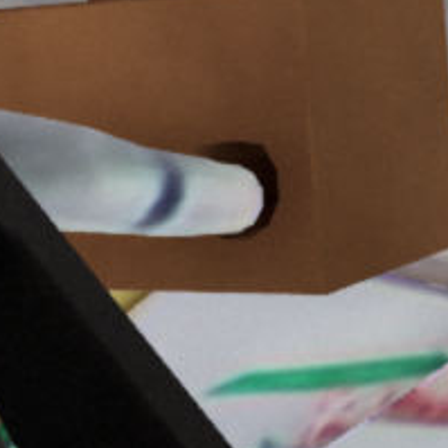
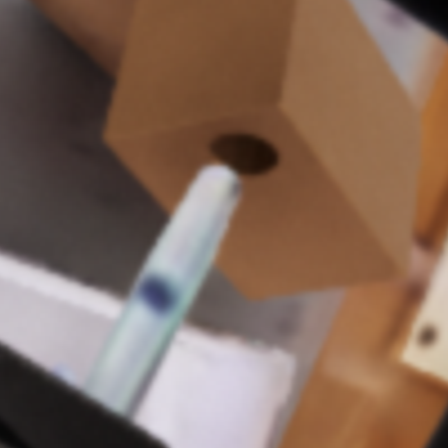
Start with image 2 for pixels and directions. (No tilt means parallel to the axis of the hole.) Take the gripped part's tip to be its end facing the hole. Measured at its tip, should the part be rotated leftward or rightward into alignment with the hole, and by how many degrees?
Leftward, 13°
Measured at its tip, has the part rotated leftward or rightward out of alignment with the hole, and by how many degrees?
Rightward, 13°
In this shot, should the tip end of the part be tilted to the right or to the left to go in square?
It should be tilted to the left.
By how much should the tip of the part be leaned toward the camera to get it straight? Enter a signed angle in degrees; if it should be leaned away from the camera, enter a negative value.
3°
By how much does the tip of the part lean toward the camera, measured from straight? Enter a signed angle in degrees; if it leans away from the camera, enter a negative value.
-3°
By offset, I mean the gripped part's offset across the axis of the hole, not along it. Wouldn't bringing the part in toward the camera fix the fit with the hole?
No
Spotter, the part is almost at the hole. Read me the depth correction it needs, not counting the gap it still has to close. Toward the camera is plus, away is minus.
-4 mm
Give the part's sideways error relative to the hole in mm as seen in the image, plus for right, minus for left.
-2 mm
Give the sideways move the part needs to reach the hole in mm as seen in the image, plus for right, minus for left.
+2 mm
